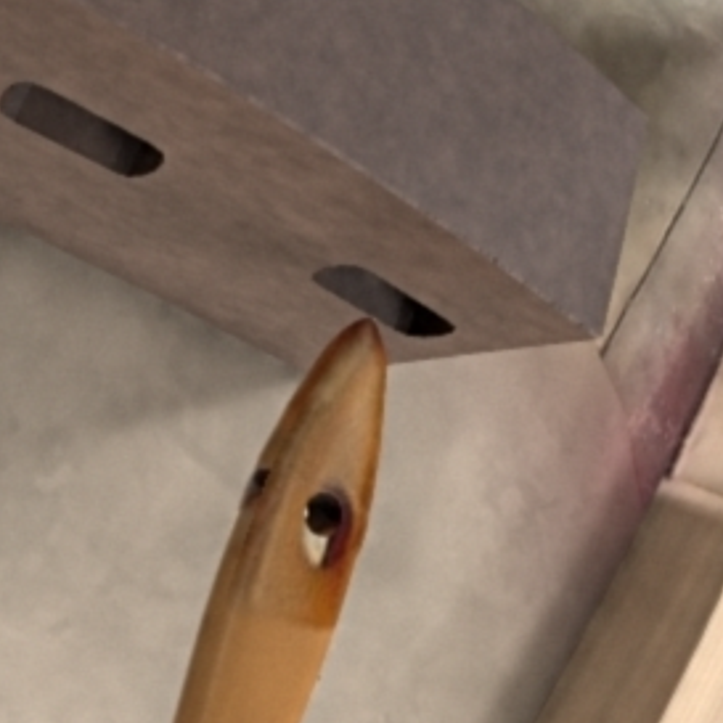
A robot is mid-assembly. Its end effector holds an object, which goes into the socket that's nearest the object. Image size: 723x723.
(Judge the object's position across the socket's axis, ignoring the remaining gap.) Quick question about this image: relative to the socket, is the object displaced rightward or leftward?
It's displaced leftward.
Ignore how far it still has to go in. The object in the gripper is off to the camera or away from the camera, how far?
To the camera, 6.9 mm.
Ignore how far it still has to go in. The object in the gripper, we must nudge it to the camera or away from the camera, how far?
Away from the camera, 6.9 mm.
